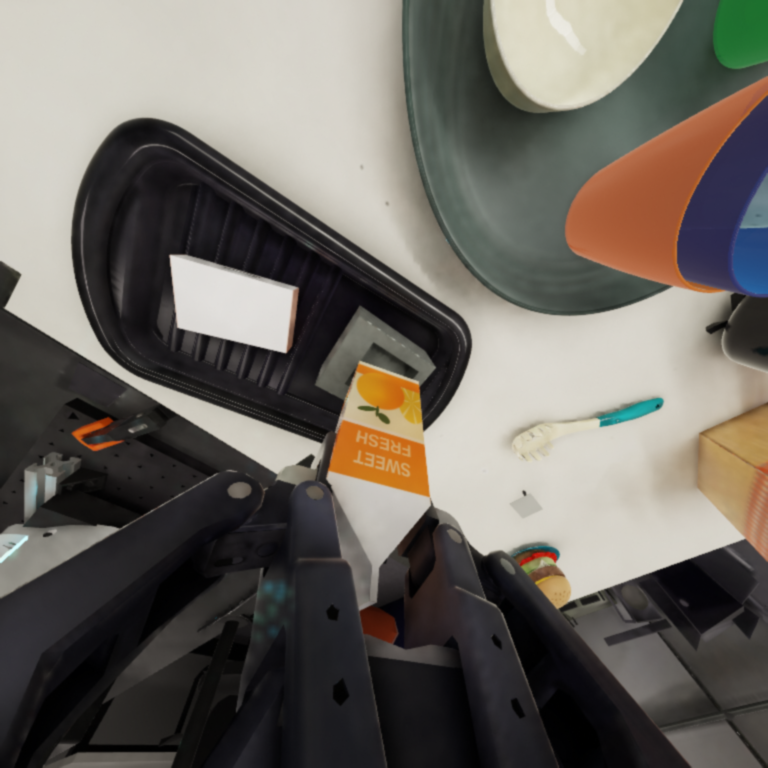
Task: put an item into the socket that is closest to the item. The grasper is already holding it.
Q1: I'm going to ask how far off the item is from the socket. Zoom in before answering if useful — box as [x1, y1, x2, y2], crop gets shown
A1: [170, 250, 570, 650]
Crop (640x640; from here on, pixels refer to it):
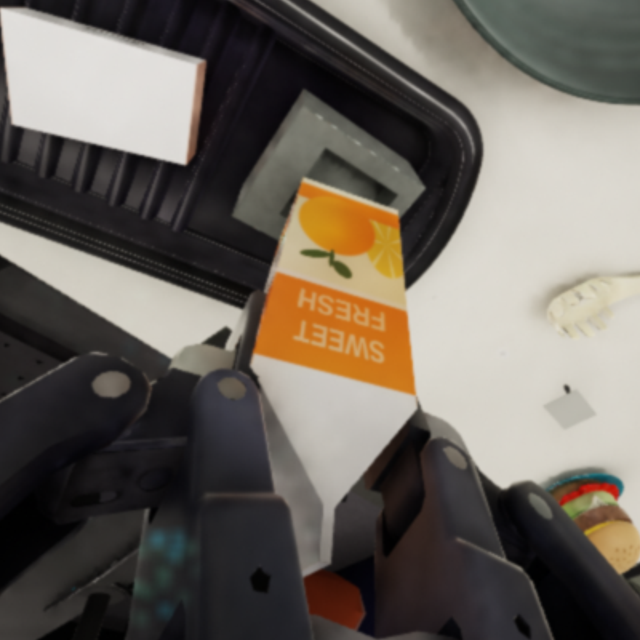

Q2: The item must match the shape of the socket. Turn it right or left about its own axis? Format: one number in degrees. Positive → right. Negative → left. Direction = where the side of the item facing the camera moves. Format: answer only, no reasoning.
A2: 15

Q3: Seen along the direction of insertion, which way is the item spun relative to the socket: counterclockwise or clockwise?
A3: It's spun counterclockwise.

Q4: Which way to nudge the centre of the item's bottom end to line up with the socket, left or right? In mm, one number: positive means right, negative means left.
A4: 3

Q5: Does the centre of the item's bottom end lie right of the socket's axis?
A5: No

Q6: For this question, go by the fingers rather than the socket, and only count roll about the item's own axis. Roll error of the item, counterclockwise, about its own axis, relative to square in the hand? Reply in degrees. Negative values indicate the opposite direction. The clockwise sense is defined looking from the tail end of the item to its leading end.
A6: 7

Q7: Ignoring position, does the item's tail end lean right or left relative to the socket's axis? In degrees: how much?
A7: Left, 9°

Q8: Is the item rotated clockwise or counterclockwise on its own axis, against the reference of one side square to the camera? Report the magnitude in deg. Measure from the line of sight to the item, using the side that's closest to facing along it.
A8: Clockwise, 15°

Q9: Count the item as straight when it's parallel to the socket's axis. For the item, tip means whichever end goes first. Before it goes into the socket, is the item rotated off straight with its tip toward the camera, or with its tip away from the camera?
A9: It's rotated with its tip toward the camera.

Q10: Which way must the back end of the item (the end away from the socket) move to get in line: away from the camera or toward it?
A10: Toward it

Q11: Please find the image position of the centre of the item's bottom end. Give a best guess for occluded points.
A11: (335, 227)

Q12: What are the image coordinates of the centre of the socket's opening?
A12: (338, 204)

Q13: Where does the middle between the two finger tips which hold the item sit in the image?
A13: (312, 338)

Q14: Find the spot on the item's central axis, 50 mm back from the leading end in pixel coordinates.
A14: (322, 332)

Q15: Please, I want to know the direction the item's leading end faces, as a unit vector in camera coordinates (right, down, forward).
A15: [0.07, -0.61, 0.79]

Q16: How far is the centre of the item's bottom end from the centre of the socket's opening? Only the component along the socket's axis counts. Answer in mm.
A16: 20 mm

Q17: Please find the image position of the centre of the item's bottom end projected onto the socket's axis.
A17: (342, 226)

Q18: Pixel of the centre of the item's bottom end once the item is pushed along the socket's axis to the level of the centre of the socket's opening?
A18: (332, 205)

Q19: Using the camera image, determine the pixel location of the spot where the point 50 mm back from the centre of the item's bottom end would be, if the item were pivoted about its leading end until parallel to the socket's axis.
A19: (346, 314)
